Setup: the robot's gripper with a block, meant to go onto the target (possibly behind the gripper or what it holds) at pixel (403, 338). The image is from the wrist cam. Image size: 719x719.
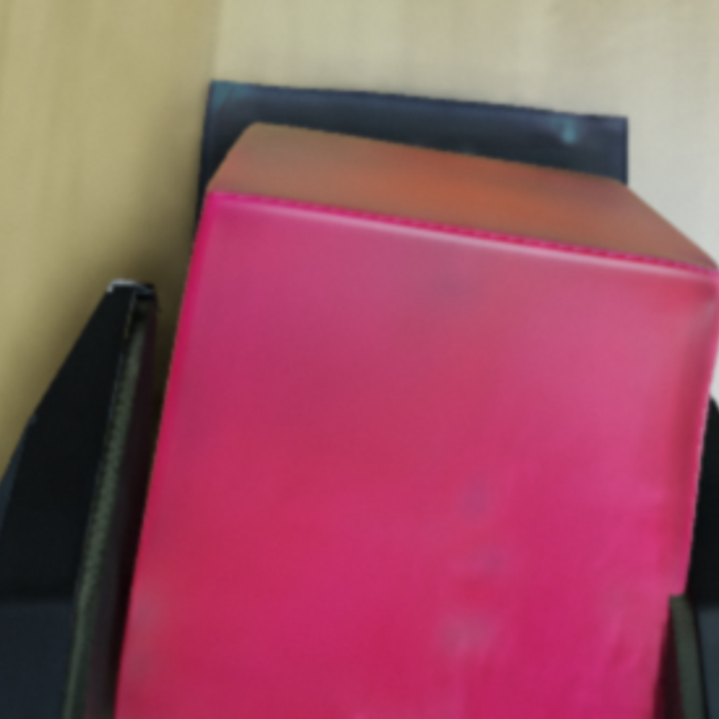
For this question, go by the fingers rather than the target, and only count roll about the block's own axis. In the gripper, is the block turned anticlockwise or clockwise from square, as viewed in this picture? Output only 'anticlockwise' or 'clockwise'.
clockwise
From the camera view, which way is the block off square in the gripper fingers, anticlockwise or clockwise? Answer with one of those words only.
clockwise
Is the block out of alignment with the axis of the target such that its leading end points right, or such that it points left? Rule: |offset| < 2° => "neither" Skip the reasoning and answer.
Left
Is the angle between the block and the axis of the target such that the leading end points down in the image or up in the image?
Up
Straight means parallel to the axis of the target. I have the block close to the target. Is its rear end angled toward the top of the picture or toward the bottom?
Bottom
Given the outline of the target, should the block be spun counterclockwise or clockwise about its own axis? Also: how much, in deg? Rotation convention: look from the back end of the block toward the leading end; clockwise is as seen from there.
Counterclockwise, 6°
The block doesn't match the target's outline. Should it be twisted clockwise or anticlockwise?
anticlockwise
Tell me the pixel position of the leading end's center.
(407, 339)
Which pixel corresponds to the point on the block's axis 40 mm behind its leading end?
(433, 500)
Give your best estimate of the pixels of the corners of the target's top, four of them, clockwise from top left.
(204, 78), (630, 103), (626, 630), (147, 603)
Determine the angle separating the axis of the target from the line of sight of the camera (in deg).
1°
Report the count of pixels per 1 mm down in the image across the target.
9.6
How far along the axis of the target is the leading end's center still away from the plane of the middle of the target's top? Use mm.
Can't tell exactly when looking along the axis: roughly 6 to 21 mm. A side view would settle it.
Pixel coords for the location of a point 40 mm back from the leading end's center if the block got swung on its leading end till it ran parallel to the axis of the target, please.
(410, 355)
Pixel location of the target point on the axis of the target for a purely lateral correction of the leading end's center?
(403, 340)
